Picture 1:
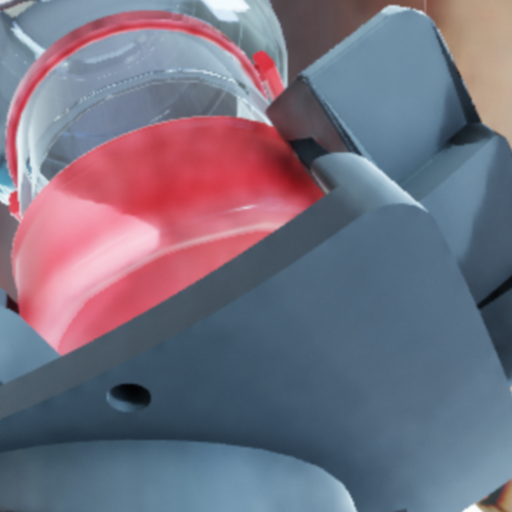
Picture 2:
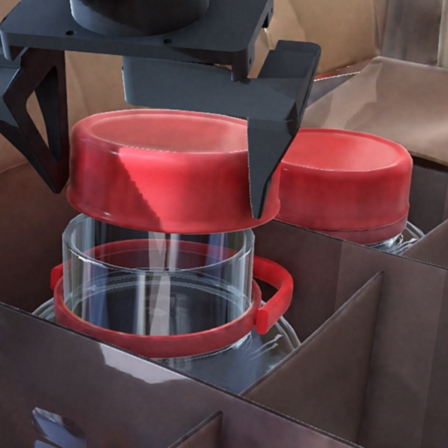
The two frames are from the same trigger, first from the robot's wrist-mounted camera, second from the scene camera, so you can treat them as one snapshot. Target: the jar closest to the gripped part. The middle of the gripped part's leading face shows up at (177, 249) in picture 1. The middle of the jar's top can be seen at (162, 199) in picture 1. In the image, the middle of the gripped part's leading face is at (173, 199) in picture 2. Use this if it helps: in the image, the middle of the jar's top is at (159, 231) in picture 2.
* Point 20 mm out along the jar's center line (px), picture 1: (177, 238)
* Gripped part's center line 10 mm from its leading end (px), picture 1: (185, 271)
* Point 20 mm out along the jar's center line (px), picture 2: (160, 195)
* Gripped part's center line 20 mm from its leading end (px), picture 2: (176, 161)
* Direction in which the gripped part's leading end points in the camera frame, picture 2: [-0.07, 0.95, 0.30]
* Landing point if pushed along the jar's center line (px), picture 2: (173, 226)
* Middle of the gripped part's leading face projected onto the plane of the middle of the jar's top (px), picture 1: (166, 220)
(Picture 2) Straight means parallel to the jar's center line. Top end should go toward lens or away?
toward
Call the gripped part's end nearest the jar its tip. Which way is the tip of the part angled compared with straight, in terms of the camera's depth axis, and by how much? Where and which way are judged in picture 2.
Toward the camera, 3°
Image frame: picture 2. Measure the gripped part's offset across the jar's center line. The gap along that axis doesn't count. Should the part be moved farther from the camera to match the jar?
No
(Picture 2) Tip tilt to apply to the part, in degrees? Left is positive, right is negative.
-2°
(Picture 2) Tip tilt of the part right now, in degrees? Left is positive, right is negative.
+2°
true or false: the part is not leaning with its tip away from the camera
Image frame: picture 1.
true
